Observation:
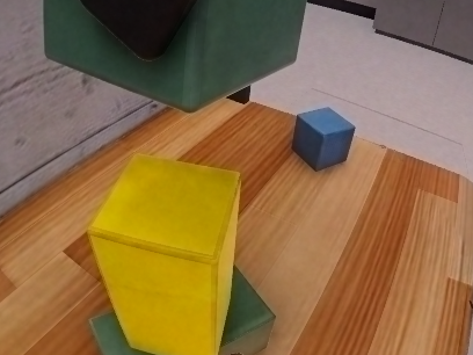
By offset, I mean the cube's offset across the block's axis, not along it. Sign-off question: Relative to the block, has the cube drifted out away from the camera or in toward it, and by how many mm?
In toward the camera, 7 mm

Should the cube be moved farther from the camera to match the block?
Yes

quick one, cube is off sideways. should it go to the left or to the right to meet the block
to the left

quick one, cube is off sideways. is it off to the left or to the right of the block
to the right

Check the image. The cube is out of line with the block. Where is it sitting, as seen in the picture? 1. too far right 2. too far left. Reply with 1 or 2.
1

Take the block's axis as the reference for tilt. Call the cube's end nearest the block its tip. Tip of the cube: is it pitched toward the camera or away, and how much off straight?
Toward, 6°

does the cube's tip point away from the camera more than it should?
no

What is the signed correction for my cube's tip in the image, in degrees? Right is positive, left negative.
4°
